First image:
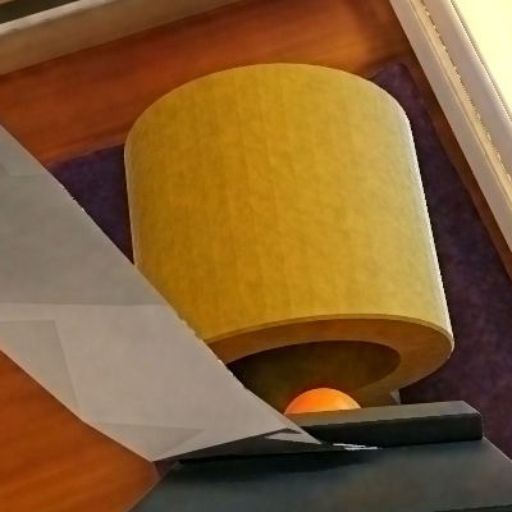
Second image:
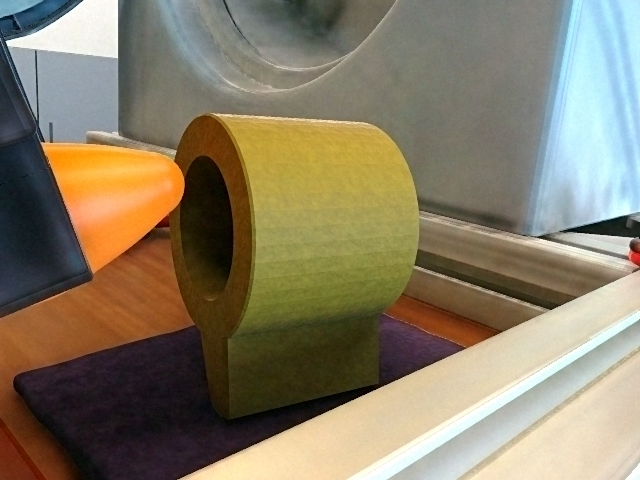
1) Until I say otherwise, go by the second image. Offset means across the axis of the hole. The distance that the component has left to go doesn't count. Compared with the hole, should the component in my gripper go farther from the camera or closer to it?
It should go farther from the camera.
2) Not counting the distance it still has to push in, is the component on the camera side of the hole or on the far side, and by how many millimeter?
On the camera side, 5.2 mm.
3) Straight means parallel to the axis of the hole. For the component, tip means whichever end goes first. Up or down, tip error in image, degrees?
Up 17°
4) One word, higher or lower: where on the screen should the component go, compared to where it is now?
lower
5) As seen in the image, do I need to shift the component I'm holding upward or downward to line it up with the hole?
downward
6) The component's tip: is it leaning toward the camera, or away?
toward
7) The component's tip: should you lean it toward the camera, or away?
away
